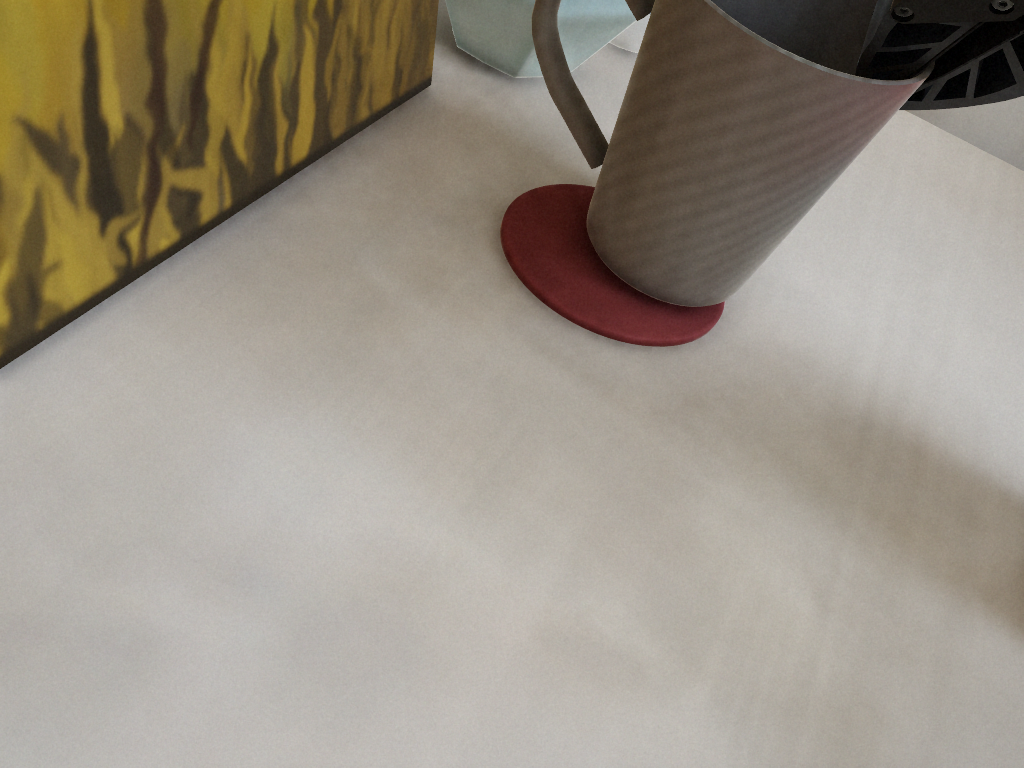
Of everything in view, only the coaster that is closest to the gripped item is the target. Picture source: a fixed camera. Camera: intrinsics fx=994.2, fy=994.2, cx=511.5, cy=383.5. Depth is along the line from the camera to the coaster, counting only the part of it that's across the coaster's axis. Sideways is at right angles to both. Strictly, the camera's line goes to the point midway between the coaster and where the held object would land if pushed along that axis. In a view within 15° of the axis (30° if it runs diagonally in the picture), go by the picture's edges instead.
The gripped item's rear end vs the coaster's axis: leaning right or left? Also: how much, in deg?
0.9° right

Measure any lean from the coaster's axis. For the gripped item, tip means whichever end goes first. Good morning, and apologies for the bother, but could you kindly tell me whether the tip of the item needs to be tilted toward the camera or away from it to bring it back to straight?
Toward

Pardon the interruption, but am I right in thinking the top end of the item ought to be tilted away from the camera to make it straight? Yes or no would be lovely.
Yes

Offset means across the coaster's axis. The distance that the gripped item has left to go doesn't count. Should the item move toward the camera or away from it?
toward

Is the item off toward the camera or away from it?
away

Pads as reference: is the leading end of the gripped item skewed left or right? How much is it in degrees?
7.4° right

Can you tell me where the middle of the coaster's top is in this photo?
(616, 256)

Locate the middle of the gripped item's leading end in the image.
(663, 249)

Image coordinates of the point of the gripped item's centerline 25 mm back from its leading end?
(691, 198)

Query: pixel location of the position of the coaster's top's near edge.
(581, 319)

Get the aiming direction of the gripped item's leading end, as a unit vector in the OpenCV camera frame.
[-0.30, 0.64, 0.71]

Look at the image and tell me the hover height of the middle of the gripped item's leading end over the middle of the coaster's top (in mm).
3.9

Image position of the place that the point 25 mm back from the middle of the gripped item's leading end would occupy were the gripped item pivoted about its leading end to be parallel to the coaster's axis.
(691, 196)

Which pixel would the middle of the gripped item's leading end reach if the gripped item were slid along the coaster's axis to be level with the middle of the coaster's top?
(659, 257)

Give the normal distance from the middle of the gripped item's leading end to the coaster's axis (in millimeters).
19.3
